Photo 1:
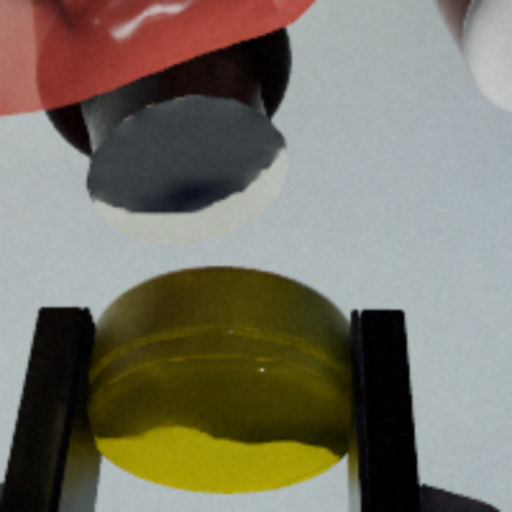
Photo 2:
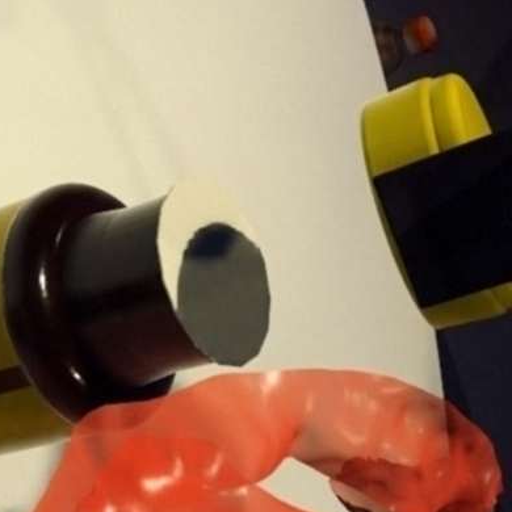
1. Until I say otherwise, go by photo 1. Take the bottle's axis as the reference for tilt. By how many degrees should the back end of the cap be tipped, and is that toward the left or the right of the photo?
12°, toward the right.

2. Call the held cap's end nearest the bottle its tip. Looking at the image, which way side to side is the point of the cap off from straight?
Right

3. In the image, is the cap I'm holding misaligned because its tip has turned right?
Yes
